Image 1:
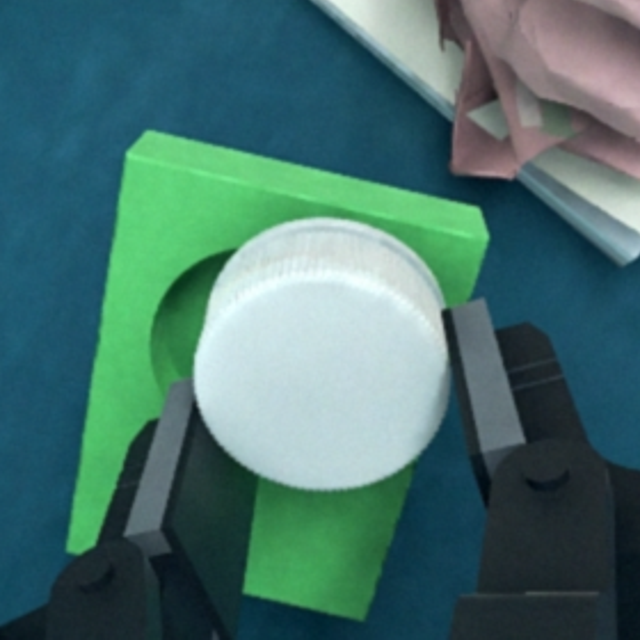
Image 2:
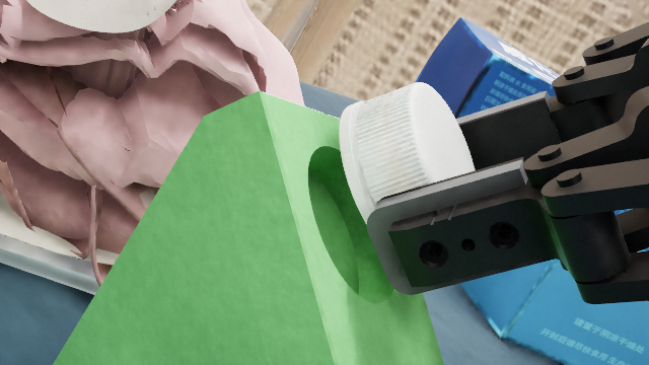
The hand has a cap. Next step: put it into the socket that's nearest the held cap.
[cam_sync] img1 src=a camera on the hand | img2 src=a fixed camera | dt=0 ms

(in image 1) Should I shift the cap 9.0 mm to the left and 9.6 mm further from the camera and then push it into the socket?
No. Tilt the cap's tail end 2° nearer to the camera, pivoting on its leading end. Then make that move, and push it straight in.
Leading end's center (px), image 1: x=325, y=329
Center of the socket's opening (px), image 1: x=264, y=355
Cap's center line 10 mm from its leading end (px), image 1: x=323, y=360
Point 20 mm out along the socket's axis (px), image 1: x=249, y=418
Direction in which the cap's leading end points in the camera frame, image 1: [0.08, -0.42, 0.91]
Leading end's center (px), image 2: x=377, y=179
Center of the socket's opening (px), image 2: x=353, y=224
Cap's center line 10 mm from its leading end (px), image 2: x=415, y=166
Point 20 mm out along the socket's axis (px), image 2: x=429, y=194
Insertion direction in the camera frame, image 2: [-0.85, 0.35, 0.40]
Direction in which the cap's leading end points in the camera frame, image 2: [-0.86, 0.32, 0.39]
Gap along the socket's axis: 5.6 mm
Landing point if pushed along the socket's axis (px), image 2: x=357, y=187
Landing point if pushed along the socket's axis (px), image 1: x=327, y=314
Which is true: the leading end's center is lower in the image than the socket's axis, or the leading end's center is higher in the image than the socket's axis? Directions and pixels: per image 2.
Higher
